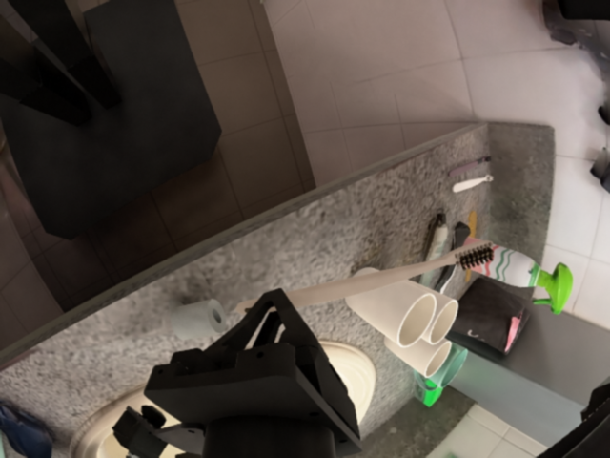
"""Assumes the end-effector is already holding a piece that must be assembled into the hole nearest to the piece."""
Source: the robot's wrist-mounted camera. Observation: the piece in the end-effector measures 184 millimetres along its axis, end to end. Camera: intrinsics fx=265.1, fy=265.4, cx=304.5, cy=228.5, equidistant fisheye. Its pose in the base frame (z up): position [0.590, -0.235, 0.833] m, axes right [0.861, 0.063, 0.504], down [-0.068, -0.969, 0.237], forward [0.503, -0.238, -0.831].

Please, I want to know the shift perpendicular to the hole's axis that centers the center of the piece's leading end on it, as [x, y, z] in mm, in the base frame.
[0.4, -1.5, 0.5]
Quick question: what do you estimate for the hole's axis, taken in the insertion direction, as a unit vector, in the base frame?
[-0.78, -0.37, -0.50]
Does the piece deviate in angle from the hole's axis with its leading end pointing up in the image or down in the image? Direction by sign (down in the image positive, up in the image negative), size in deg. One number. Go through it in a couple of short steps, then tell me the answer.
Leading end at (237, 309)
50 mm back along its center line: (297, 298)
If it were straight, that would be at (300, 293)
The difference has a component of 3.7 px down in the image
At about 1.43 px/mm, that's 3.7 / 1.43 = 2.6 mm
Its rear end leans asin(2.6 / 50) = 3° that way, so its leading end points up in the image
=> -3
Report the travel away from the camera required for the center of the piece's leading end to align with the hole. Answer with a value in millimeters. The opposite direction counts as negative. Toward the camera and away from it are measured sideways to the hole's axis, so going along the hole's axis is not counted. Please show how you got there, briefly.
Leading end at (237, 309), hole at (217, 316)
Gap along the axis ≈ 19.1 mm
Pushed straight in, it lands at (216, 314)
Its miss has a component of 0.3 px closer to the camera
Scale that way ≈ 0.62 px/mm
Offset = 0.3 / 0.62 = 0.5 mm
=> 0.5
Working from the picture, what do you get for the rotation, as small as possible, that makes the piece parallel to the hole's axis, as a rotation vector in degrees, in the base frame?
[-2, 9, -3]
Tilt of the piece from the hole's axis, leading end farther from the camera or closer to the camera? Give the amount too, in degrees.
farther, 10°
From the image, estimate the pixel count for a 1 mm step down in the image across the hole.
1.3
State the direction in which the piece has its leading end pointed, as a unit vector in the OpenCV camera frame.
[-0.92, 0.28, 0.28]
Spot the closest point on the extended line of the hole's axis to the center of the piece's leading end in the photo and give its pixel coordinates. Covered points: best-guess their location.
(238, 311)
